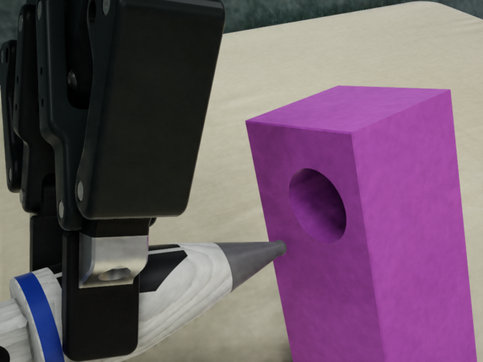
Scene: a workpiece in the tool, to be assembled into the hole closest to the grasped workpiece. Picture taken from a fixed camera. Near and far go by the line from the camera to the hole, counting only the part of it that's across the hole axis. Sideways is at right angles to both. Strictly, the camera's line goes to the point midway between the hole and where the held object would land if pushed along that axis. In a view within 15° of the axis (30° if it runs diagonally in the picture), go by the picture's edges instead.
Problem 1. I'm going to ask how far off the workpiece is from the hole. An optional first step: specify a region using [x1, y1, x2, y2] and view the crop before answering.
[130, 62, 430, 362]
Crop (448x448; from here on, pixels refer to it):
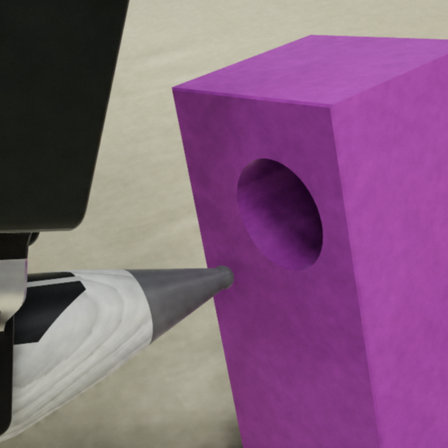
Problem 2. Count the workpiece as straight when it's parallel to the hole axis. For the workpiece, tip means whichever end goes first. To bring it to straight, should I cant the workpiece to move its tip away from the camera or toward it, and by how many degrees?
Tip away from the camera, 4°
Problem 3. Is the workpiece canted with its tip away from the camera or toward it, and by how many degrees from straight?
Tip toward the camera, 4°
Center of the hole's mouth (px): (278, 215)
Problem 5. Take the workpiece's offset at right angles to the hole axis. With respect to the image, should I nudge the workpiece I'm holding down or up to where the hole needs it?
up
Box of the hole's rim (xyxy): [237, 158, 323, 270]
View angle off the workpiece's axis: 60 deg
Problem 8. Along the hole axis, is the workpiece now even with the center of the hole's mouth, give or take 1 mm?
No
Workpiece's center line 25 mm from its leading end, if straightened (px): (154, 315)
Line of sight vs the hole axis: 52 deg
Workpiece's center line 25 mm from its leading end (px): (146, 303)
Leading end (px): (232, 274)
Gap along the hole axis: 11.4 mm
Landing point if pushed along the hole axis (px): (264, 256)
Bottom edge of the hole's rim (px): (306, 268)
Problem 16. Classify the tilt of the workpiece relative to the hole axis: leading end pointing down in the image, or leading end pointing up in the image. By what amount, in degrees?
8 deg down
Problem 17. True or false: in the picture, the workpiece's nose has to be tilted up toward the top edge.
True
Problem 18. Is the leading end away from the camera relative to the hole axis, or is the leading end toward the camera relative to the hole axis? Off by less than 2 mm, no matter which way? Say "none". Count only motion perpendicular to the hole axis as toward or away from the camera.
Away
